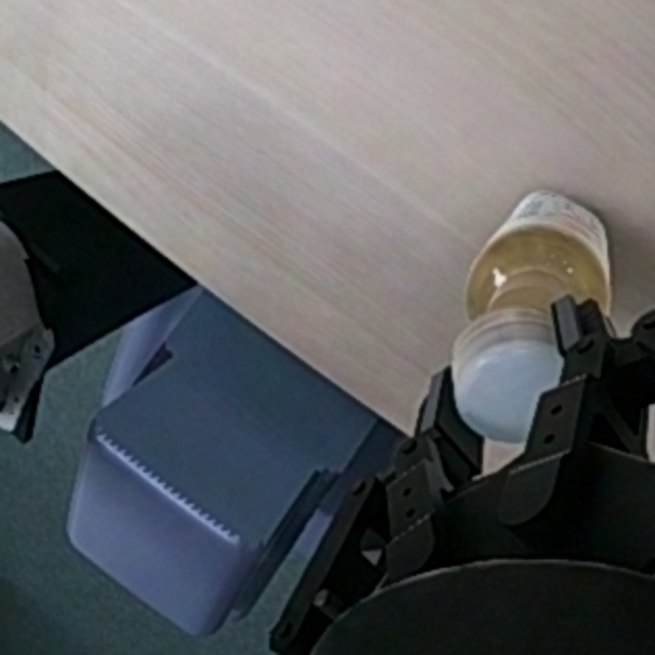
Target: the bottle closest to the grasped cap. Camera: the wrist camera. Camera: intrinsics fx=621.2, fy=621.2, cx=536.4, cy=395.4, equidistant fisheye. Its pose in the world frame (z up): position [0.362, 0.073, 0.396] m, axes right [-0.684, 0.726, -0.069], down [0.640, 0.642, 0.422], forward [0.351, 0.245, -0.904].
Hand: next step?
Swing the grasped cap's rear end 14° to the left and 12° toward the viewer, pivoting on its leading end. Shift the grasped cap 2.6 mm to the right. Then push it straight on.

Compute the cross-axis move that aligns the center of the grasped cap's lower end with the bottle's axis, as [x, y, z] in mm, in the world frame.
[-1.3, 2.3, 0.0]

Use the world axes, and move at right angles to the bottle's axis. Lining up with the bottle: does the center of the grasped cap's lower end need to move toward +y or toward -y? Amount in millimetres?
+y, 2.3 mm

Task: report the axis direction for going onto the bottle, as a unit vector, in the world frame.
[0.00, 0.00, -1.00]

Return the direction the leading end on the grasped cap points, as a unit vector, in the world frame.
[-0.05, -0.31, -0.95]

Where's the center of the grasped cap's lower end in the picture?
(514, 358)

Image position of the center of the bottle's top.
(529, 332)

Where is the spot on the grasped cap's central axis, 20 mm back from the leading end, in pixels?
(520, 397)

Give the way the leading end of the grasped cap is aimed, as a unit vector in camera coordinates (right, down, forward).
[-0.13, -0.64, 0.76]

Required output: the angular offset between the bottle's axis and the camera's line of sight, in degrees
20°

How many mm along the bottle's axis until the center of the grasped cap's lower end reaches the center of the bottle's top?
27.8 mm

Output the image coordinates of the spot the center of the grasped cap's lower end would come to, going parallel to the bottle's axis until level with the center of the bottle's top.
(522, 330)
